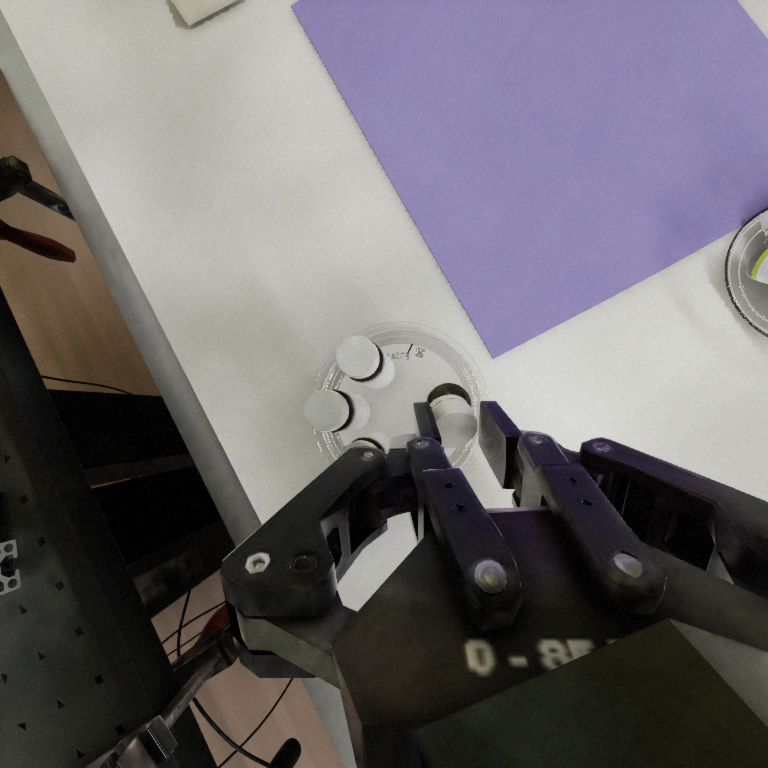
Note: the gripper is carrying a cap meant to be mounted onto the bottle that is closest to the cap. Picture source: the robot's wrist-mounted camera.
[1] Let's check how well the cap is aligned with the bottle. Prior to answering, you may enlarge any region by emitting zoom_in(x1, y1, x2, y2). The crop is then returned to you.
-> zoom_in(380, 370, 480, 470)
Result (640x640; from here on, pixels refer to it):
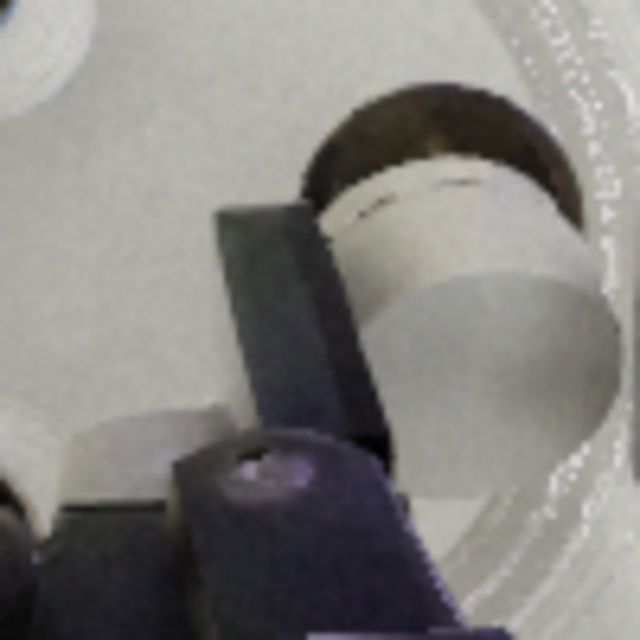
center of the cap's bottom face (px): [428, 269]
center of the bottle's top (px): [444, 222]
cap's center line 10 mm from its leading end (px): [463, 358]
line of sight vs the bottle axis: 2°
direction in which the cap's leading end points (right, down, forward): [-0.11, -0.56, 0.82]
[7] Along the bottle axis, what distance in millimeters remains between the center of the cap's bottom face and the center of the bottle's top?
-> Can't tell exactly from nearly end-on: probably 2 to 22 mm. A side view would settle it.
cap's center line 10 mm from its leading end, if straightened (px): [432, 269]
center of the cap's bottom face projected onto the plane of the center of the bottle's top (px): [423, 270]
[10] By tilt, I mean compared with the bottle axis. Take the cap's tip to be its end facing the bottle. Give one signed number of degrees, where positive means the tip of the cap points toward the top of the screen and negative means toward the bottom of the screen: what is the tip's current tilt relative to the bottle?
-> 38
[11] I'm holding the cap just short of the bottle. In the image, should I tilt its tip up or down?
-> Down
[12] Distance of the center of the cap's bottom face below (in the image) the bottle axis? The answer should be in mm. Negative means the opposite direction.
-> +3.8
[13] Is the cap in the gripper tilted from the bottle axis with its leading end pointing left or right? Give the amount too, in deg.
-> left, 12°
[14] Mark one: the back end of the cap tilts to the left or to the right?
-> right
